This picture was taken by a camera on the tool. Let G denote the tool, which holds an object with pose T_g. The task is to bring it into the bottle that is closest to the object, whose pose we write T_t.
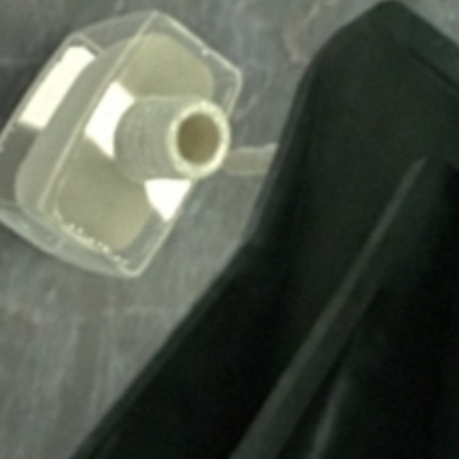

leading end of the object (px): (228, 161)
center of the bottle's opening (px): (198, 138)
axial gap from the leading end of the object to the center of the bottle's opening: 7.2 mm
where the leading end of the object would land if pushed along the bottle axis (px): (199, 161)
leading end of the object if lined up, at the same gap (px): (226, 137)
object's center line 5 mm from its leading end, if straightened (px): (249, 161)
